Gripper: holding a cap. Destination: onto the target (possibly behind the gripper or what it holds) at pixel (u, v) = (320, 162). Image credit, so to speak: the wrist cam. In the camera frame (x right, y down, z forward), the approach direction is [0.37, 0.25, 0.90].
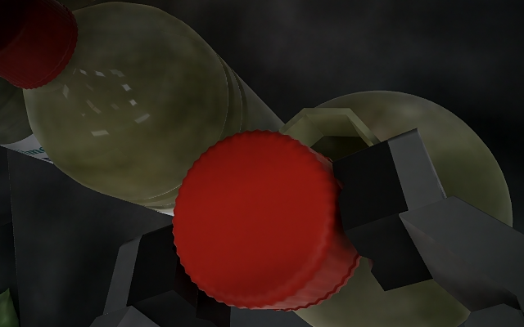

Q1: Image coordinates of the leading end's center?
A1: [287, 227]

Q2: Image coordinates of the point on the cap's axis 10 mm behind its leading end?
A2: [267, 221]

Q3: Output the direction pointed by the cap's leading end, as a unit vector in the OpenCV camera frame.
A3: [0.41, 0.23, 0.88]

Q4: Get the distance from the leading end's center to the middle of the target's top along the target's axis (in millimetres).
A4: 4

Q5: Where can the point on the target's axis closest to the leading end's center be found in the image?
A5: [315, 158]

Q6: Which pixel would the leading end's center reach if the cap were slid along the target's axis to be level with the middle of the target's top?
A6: [293, 229]

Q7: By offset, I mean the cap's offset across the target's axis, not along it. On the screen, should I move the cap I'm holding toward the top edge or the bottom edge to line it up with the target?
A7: top

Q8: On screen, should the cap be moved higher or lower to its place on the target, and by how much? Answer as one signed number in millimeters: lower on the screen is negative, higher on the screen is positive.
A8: +13 mm

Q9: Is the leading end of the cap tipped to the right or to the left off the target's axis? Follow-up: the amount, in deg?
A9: 2.6 deg right

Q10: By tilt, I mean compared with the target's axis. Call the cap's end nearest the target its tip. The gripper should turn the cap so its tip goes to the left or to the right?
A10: So the tip goes to the left.

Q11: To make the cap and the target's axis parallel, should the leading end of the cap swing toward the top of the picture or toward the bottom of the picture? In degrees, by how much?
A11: 1.3 deg down

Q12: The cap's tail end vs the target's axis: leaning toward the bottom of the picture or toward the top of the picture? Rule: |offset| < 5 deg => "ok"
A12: ok
